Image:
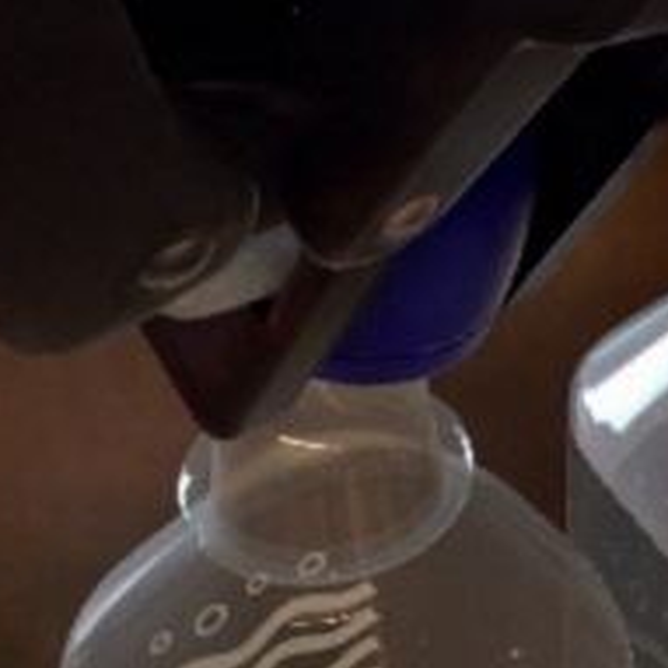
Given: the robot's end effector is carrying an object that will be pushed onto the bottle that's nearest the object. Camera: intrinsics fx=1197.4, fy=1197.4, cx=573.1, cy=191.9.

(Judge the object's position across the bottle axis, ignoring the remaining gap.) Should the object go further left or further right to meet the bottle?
left
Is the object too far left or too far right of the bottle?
right
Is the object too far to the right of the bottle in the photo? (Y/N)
Y
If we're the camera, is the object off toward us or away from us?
toward us
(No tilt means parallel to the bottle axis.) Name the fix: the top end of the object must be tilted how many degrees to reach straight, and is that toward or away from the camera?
9 degrees away from the camera
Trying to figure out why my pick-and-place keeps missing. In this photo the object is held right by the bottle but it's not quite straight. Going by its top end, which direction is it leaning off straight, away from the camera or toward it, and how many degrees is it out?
Toward the camera, 9°
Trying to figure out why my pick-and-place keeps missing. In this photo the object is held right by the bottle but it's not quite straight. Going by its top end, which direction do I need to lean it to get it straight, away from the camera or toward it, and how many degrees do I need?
Away from the camera, 9°
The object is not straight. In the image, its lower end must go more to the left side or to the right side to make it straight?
right
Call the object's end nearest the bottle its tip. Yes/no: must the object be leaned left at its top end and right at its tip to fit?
yes
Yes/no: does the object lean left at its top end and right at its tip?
no
